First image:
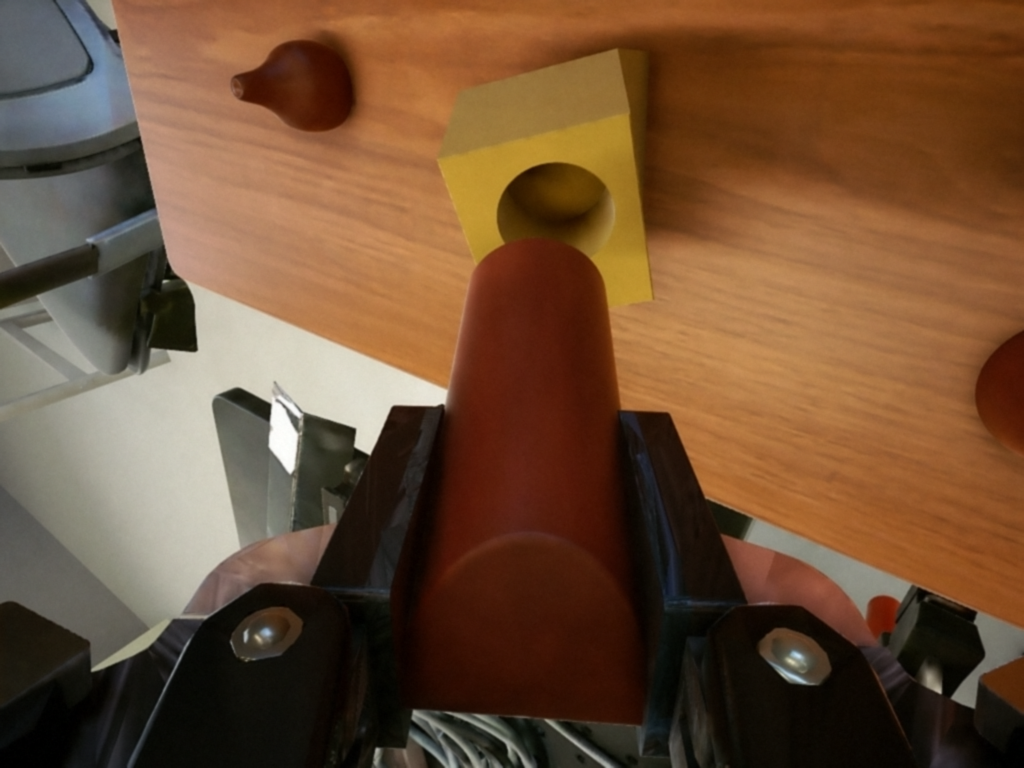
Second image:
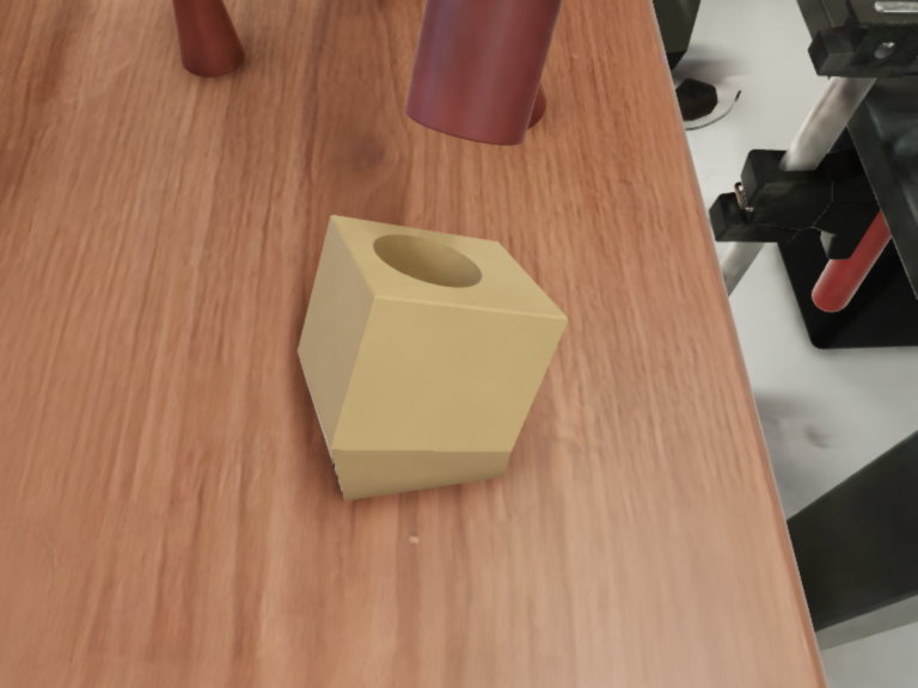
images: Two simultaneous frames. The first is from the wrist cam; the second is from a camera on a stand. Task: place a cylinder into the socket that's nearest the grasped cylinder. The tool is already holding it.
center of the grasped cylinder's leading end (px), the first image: (536, 300)
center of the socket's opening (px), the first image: (555, 219)
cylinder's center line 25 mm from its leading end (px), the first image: (533, 385)
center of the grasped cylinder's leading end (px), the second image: (464, 126)
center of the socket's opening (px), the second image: (428, 259)
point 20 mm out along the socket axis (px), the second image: (452, 183)
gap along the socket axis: 34 mm
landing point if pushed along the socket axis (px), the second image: (421, 263)
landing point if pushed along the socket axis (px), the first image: (540, 210)
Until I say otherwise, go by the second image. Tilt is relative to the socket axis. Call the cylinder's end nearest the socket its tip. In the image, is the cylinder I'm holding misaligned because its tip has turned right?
Yes
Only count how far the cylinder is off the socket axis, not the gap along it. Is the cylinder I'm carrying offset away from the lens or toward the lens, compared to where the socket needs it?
It's offset toward the lens.
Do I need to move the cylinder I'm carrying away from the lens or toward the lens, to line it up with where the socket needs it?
I need to move it away from the lens.
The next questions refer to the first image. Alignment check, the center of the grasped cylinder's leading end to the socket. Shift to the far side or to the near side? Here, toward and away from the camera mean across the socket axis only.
far side
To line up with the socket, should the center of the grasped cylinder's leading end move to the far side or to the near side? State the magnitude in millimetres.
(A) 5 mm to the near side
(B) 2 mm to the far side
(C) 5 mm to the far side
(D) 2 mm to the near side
B
